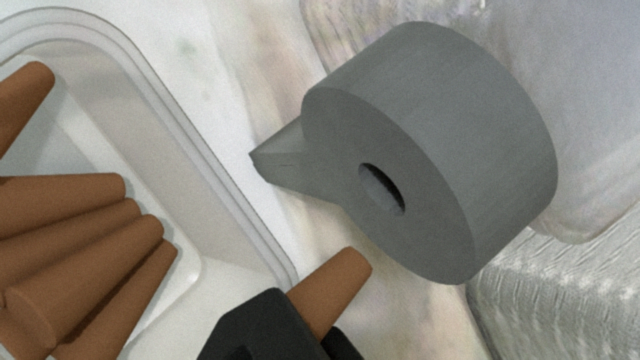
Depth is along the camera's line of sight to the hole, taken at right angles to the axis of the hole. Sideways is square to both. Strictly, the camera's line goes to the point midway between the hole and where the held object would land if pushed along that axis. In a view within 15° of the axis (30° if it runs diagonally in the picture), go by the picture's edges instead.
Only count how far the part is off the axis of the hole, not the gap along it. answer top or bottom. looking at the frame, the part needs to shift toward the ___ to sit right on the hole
top
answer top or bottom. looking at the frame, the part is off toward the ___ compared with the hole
bottom
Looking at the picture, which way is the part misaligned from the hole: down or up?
Down
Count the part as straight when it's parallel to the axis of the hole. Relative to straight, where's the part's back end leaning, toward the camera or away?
It's leaning away from the camera.
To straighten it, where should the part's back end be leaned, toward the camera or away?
It should be leaned toward the camera.
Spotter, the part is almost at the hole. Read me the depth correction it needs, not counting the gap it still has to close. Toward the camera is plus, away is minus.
-2.2 mm
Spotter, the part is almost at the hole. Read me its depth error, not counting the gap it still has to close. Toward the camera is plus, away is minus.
+2.2 mm
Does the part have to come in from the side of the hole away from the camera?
No
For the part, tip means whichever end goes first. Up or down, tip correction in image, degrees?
Down 5°
